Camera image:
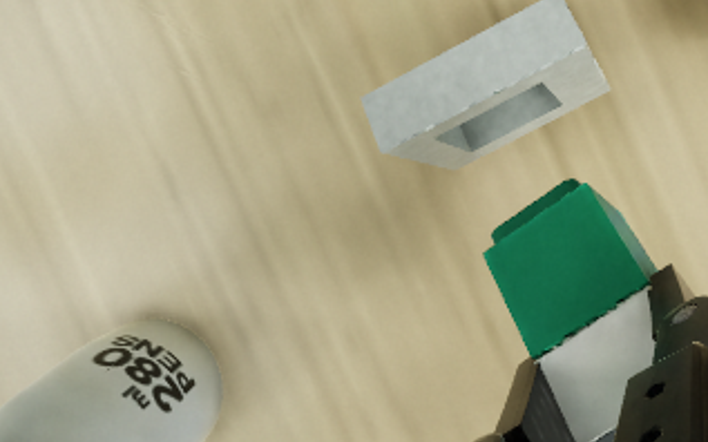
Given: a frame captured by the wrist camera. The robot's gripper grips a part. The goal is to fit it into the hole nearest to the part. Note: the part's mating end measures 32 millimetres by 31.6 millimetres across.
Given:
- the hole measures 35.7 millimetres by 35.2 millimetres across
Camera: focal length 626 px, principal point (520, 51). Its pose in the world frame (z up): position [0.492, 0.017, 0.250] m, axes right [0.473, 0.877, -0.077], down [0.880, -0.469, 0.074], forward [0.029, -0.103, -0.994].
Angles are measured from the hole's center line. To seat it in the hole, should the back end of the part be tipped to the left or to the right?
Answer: left
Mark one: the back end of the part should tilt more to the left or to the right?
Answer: left
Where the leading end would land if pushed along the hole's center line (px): (498, 108)
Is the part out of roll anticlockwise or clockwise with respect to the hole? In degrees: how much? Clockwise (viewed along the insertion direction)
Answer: Anticlockwise, 3 deg
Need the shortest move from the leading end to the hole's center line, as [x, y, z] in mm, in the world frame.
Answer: [5.1, -2.8, -12.7]
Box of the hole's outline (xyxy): [431, 81, 564, 152]
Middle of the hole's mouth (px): (502, 120)
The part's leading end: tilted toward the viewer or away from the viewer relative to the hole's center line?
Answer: Away
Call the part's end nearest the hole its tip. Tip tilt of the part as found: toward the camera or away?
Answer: As found, the tip is tilted 15° away from the camera.
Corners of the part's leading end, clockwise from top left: (485, 234), (570, 174), (601, 198), (526, 250)
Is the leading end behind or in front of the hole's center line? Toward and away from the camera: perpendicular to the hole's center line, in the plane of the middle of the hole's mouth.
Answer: In front
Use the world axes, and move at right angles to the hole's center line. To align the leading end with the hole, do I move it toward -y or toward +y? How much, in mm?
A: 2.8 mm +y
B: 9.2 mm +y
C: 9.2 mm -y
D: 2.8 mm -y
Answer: D
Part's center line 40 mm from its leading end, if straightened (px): (615, 365)
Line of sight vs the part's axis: 69 deg
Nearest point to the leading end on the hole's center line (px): (548, 220)
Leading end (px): (546, 215)
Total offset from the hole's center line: 14.0 mm
